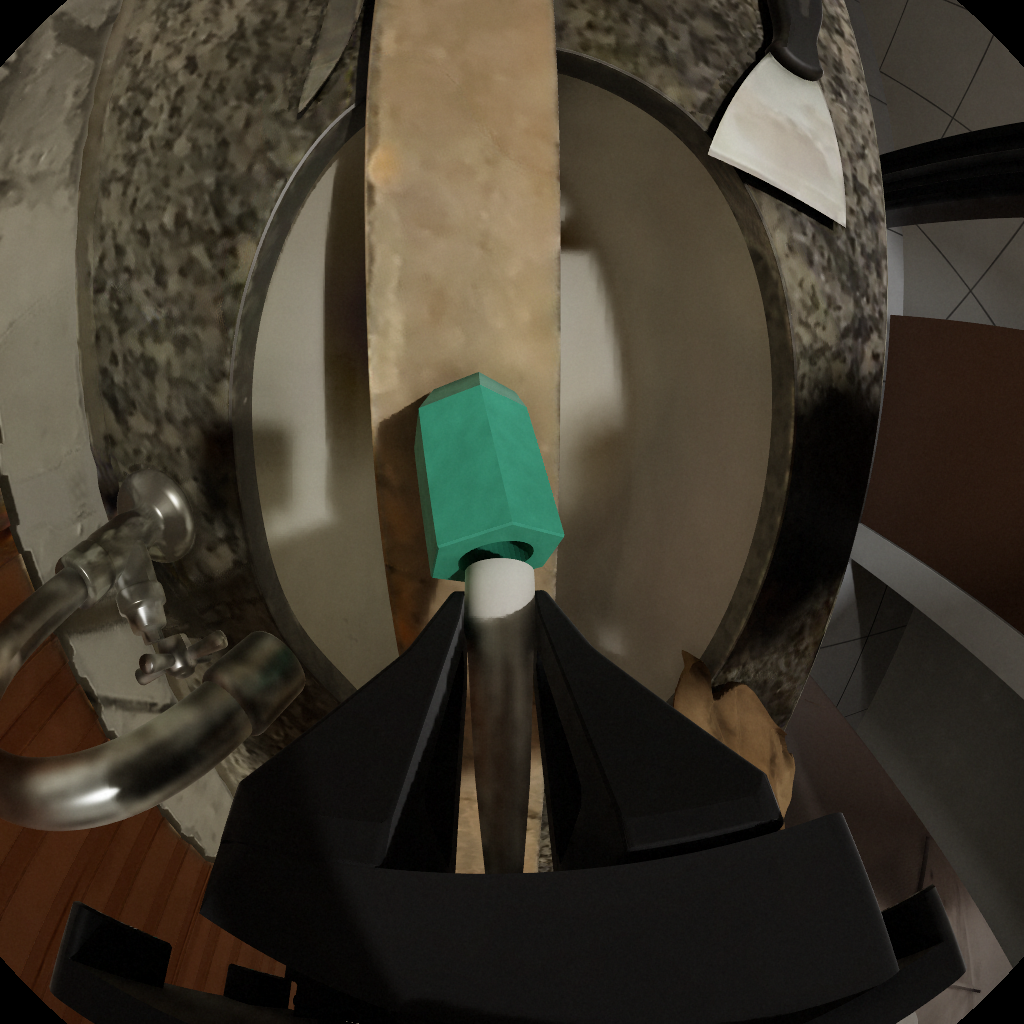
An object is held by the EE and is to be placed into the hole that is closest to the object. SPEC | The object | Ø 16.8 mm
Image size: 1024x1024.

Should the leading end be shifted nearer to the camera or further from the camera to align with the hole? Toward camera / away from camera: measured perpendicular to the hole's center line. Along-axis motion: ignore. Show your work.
Leading end at (499, 573), hole at (496, 558)
Gap along the axis ≈ 3.1 mm
Pushed straight in, it lands at (497, 561)
Its miss has a component of 3.5 px further from the camera
Scale that way ≈ 1.54 px/mm
Offset = 3.5 / 1.54 = 2.3 mm
So: nearer

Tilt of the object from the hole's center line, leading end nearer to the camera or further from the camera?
further

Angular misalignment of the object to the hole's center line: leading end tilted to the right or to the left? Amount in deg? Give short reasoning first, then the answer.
Leading end at (499, 573)
50 mm back along its center line: (502, 785)
If it were straight, that would be at (545, 779)
The difference has a component of 42.3 px to the left
At about 4.67 px/mm, that's 42.3 / 4.67 = 9.1 mm
Its back end leans asin(9.1 / 50) = 10° that way, so its leading end points to the right
So: right, 10 degrees
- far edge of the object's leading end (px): (502, 586)
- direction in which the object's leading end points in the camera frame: [-0.02, -0.85, 0.53]
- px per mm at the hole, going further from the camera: 1.6
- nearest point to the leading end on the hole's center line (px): (498, 570)
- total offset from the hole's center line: 2.2 mm
